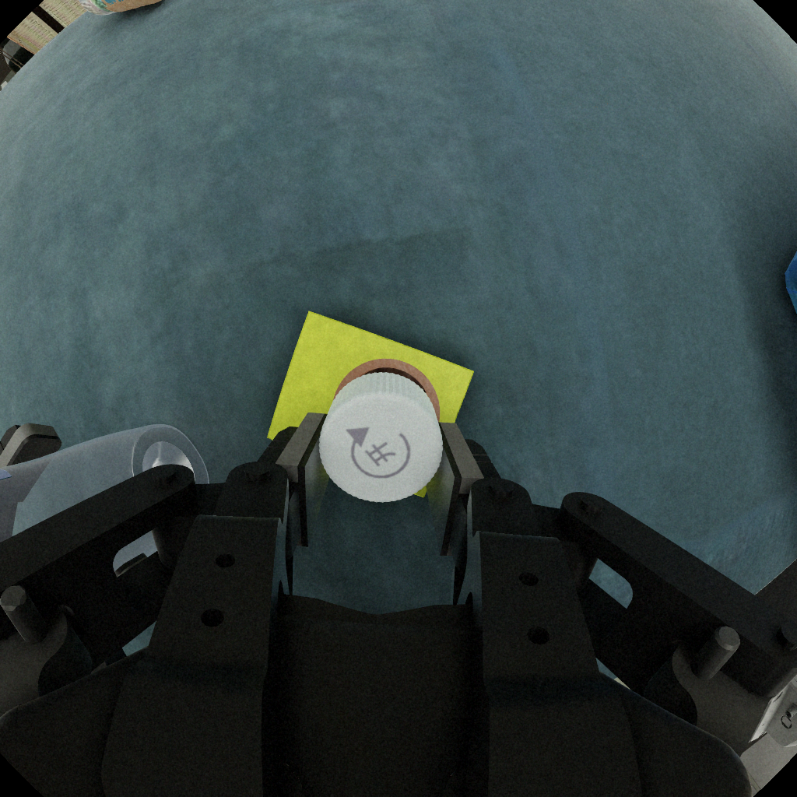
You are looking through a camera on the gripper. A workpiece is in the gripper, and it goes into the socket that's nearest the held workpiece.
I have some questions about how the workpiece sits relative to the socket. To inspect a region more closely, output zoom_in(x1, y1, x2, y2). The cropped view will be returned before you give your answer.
zoom_in(270, 340, 450, 520)
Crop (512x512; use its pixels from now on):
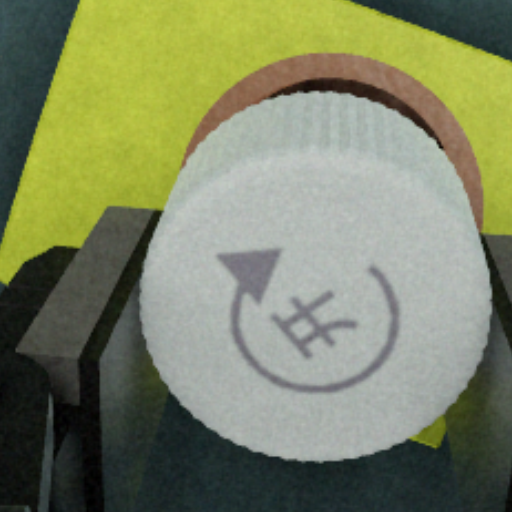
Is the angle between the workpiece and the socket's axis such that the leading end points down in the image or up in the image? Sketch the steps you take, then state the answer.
Leading end at [319, 239]
10 mm back along its center line: [316, 280]
If it were straight, that would be at [311, 256]
The difference has a component of 23.8 px down in the image
At about 10.44 px/mm, that's 23.8 / 10.44 = 2.3 mm
Its rear end leans asin(2.3 / 10) = 13° that way, so its leading end points up in the image
Final answer: Up
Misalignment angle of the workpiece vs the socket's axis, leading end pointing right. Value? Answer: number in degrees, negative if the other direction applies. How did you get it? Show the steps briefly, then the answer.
Leading end at [319, 239]
10 mm back along its center line: [316, 280]
If it were straight, that would be at [311, 256]
The difference has a component of 5.1 px right
At about 10.61 px/mm, that's 5.1 / 10.61 = 0.5 mm
Its rear end leans asin(0.5 / 10) = 3° that way, so its leading end points left
Final answer: -3
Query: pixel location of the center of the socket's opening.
[328, 208]
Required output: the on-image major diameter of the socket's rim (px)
259
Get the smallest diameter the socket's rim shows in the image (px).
254
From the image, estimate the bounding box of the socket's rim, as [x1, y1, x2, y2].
[200, 78, 458, 334]
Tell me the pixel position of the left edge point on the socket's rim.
[200, 207]
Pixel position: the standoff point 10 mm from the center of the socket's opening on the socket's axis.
[323, 219]
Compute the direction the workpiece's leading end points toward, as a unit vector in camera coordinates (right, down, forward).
[-0.02, -0.32, 0.95]
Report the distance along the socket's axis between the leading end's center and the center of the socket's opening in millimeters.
Can't tell exactly from nearly end-on: probably 20 to 34 mm. A side view would help.
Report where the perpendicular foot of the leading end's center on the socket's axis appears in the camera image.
[314, 239]
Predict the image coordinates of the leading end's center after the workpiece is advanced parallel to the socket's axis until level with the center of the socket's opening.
[332, 208]
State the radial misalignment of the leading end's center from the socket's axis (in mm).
0.5
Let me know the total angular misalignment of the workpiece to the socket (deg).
13
